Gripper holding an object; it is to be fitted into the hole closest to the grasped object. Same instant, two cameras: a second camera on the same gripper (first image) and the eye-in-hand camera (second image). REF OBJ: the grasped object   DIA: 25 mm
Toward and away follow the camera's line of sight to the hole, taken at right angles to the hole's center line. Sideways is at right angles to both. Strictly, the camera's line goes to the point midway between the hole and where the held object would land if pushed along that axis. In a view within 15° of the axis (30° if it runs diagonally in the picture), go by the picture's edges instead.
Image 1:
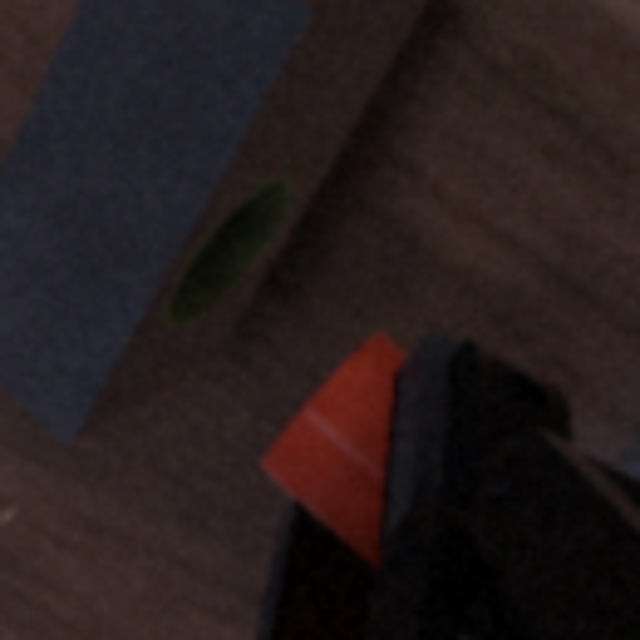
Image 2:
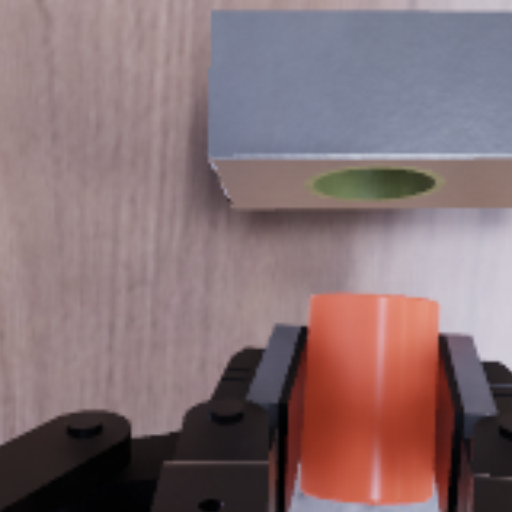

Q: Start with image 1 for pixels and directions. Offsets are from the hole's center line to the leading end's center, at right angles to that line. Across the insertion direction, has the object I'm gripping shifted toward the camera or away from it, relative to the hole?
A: It has shifted toward the camera.
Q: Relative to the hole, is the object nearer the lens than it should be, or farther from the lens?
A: Nearer
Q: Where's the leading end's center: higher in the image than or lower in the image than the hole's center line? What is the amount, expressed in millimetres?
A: Lower, 8.1 mm
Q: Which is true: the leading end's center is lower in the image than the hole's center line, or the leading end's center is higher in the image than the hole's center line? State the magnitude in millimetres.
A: Lower, 8.1 mm
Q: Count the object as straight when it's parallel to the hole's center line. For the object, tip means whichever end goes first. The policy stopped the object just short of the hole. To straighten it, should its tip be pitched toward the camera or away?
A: Its tip should be pitched away from the camera.
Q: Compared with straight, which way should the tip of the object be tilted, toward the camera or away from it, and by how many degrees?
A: Away from the camera, 3°
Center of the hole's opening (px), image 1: (230, 253)
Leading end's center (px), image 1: (321, 400)
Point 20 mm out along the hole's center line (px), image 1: (332, 335)
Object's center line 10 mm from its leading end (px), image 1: (375, 447)
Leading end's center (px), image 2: (374, 300)
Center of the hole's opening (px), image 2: (374, 185)
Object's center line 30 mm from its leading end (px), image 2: (367, 462)
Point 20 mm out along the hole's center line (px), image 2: (376, 277)
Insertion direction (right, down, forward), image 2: [-0.01, -0.98, 0.21]
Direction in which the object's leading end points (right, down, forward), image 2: [0.05, -0.98, 0.18]
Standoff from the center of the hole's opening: 26.5 mm
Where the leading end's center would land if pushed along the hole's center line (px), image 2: (372, 167)
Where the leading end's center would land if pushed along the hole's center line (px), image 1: (178, 282)
